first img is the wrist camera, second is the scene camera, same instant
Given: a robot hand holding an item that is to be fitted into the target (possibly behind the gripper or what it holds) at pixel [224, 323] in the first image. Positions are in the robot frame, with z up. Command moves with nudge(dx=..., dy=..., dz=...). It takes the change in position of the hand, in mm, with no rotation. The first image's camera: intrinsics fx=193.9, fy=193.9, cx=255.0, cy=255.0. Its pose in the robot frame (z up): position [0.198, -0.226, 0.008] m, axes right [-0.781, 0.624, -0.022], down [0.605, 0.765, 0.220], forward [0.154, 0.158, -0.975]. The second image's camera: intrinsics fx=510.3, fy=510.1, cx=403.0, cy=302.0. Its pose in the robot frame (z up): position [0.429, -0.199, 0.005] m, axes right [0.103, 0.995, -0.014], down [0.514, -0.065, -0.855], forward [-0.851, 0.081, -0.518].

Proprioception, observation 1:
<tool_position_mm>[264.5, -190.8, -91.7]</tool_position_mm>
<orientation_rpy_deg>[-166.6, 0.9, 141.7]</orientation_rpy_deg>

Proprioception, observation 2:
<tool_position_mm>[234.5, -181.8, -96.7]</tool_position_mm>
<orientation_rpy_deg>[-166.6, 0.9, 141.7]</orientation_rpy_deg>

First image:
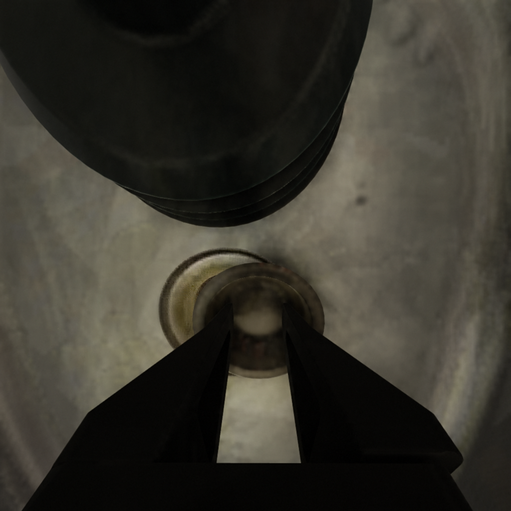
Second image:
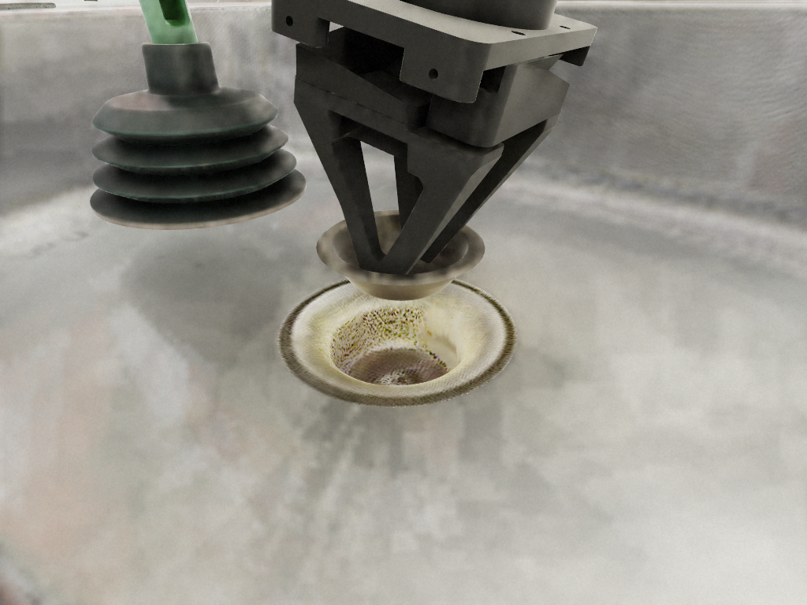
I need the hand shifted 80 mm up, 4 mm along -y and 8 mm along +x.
nudge(dx=8.0, dy=-4.0, dz=80.0)
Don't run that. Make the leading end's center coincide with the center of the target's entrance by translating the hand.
nudge(dx=24.3, dy=-4.3, dz=-3.3)
